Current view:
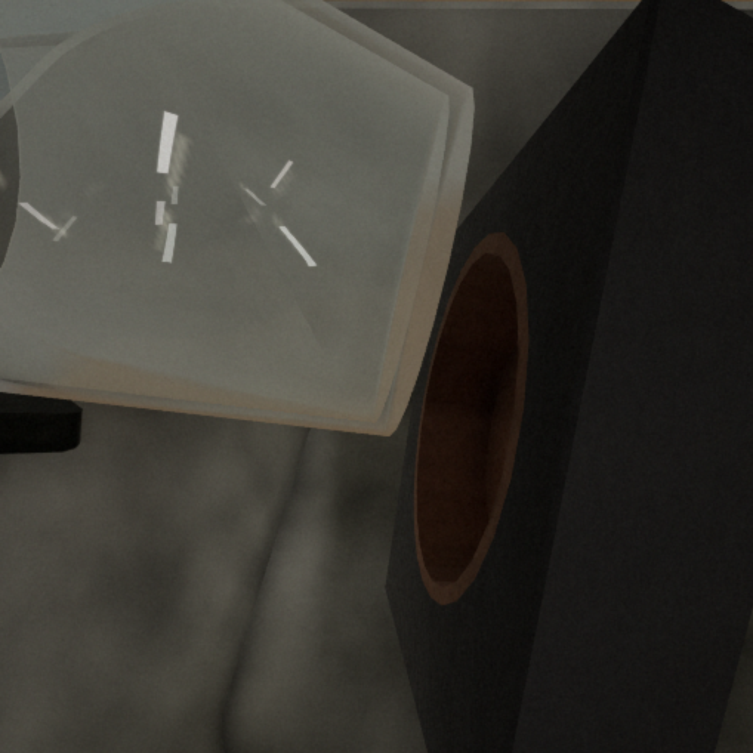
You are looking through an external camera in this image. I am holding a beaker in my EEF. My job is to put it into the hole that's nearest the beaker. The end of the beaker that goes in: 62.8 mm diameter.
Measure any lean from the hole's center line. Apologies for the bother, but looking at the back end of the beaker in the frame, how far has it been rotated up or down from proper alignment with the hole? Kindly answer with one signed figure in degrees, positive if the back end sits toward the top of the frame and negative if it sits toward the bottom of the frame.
+3°

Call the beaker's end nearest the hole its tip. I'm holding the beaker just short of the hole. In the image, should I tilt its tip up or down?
Up

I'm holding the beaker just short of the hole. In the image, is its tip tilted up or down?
Down

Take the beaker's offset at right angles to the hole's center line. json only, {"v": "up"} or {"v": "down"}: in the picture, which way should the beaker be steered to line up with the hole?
{"v": "down"}

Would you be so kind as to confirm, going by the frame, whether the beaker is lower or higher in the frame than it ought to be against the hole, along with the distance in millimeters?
Higher, 25.3 mm
